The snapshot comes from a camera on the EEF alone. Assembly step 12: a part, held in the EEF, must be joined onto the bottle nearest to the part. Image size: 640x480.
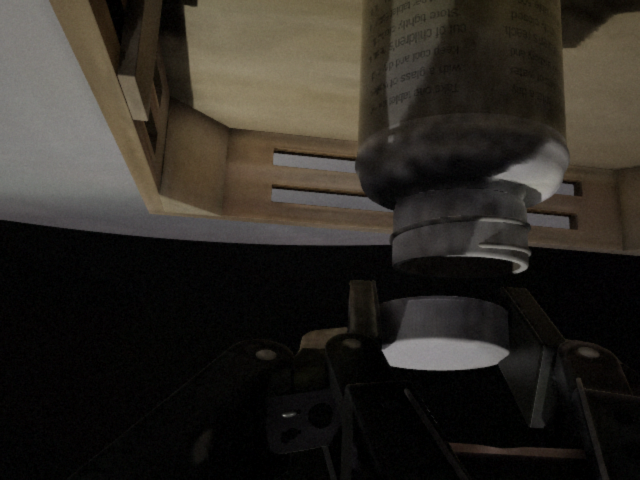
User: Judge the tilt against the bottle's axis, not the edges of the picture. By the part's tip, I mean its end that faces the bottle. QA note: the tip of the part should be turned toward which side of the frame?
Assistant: Right
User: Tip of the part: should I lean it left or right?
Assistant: Right.
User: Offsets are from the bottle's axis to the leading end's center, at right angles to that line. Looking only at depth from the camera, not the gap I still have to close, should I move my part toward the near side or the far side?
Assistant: Toward the near side.
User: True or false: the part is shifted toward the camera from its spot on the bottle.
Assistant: False
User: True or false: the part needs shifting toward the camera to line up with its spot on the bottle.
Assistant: True
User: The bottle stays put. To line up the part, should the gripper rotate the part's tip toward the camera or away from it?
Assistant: Rotate the tip 10° toward the camera.
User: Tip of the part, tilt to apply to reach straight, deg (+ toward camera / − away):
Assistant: 10°
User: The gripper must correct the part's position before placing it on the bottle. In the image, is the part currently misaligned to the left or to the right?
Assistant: To the left
